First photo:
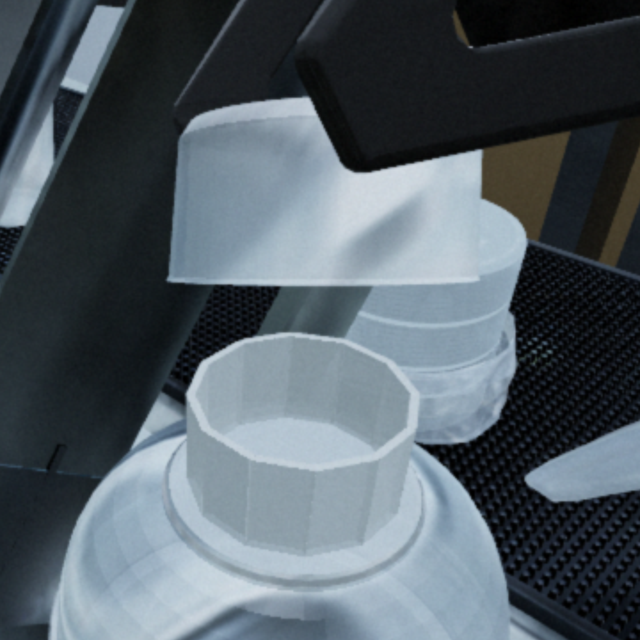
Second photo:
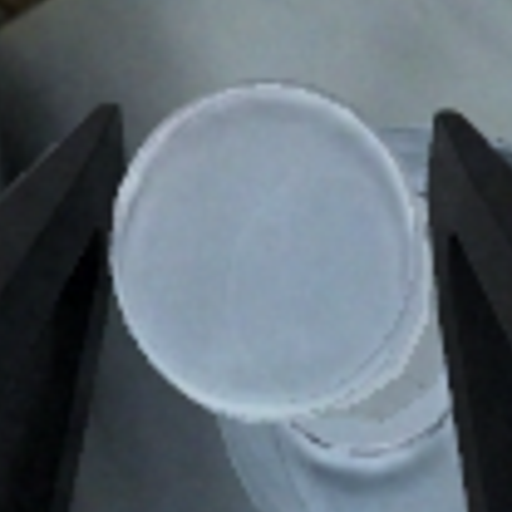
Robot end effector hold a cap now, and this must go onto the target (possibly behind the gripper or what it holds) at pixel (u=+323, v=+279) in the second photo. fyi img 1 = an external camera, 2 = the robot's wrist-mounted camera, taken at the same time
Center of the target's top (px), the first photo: x=302, y=393
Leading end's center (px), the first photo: x=317, y=279
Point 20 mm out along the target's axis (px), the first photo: x=315, y=278
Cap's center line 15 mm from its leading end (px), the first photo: x=321, y=165
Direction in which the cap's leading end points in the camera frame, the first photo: [0.01, 0.97, 0.25]
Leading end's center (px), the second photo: x=272, y=248
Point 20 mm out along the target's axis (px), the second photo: x=275, y=246
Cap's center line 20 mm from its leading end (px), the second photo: x=276, y=230
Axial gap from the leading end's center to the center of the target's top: 20.0 mm
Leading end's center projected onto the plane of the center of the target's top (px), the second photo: x=321, y=280
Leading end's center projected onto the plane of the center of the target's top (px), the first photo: x=304, y=395
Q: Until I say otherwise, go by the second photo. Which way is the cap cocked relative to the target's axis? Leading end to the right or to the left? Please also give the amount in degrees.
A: Left, 24°
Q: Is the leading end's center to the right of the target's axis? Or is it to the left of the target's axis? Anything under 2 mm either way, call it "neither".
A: neither
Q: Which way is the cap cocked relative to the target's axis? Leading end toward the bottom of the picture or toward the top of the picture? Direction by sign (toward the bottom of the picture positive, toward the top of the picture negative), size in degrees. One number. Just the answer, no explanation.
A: -9
